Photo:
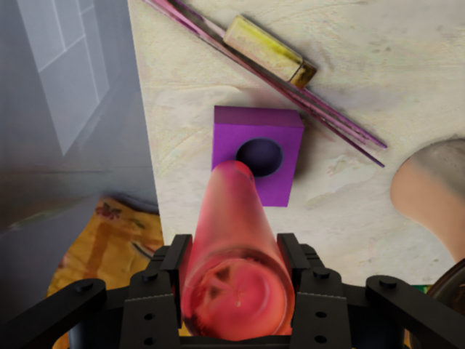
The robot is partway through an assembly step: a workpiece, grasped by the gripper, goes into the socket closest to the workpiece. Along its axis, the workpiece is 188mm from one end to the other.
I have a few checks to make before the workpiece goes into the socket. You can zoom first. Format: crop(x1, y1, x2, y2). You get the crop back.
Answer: crop(70, 59, 360, 349)
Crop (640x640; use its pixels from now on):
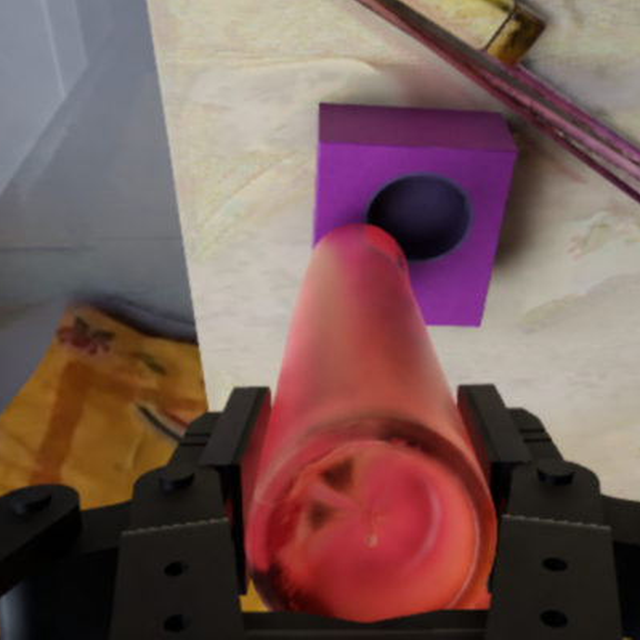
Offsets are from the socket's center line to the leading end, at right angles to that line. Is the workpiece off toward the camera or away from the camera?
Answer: away from the camera
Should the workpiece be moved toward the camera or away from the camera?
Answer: toward the camera
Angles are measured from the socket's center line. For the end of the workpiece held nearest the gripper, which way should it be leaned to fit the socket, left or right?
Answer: left
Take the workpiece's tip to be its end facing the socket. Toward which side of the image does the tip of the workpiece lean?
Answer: Left
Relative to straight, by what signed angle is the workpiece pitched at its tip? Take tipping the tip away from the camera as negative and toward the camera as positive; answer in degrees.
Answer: -24.9°
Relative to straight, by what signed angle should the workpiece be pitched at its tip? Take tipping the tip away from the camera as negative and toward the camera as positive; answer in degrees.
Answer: +24.9°
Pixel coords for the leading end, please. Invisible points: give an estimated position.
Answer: (357, 270)
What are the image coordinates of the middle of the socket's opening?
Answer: (418, 219)
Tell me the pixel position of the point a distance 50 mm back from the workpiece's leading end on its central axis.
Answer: (360, 302)
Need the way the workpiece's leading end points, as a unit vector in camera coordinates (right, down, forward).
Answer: [-0.02, -0.18, 0.98]
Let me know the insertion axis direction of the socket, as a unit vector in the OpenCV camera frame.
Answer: [-0.04, -0.58, 0.82]
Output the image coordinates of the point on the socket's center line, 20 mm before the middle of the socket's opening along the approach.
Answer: (423, 250)
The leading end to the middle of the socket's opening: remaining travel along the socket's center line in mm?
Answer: 8 mm
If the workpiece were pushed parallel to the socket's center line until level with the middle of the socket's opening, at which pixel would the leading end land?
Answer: (357, 257)
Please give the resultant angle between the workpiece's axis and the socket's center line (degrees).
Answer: 24.9°
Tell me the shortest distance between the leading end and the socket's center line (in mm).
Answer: 29 mm
